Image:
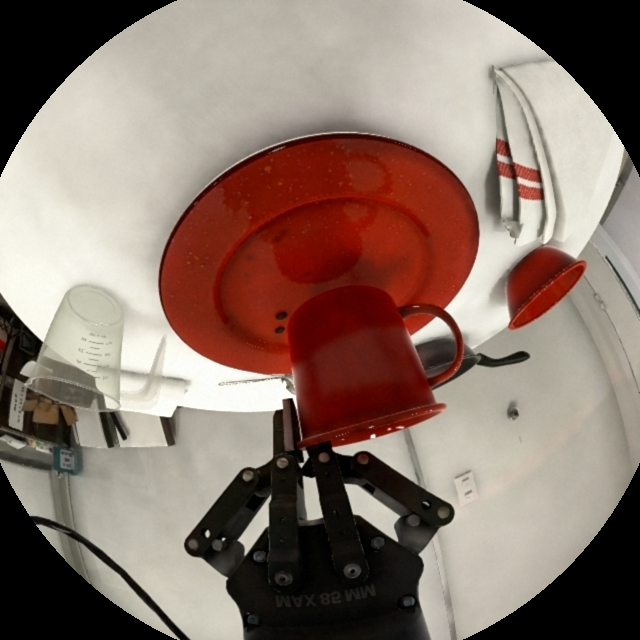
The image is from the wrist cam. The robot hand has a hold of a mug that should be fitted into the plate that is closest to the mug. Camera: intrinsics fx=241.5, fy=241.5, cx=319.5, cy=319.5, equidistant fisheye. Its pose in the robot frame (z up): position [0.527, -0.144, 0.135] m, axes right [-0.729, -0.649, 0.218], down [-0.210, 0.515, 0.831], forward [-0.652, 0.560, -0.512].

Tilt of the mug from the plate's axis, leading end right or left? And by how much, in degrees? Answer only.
right, 1°

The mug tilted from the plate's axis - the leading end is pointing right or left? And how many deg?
right, 1°

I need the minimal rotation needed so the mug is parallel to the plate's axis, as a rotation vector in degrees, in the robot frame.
[0, -3, 0]

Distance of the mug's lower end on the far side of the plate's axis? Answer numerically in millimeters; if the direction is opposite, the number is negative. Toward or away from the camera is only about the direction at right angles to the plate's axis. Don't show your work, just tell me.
-1.1

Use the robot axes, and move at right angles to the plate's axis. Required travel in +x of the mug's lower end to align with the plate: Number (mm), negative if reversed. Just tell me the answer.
-1.1

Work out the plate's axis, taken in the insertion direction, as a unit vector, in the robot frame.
[0.00, 0.00, -1.00]

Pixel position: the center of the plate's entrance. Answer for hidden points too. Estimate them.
(336, 301)

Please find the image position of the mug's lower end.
(342, 321)

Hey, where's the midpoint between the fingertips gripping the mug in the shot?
(297, 405)

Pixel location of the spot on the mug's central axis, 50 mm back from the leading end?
(360, 386)

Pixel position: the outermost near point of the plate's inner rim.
(286, 155)

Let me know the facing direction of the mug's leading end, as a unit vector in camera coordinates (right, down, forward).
[-0.19, -0.82, 0.55]

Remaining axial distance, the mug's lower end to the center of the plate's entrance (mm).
19.0 mm

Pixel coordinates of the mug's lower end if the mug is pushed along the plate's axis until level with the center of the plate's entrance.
(335, 300)

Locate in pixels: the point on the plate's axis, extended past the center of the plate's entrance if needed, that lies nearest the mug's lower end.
(342, 321)
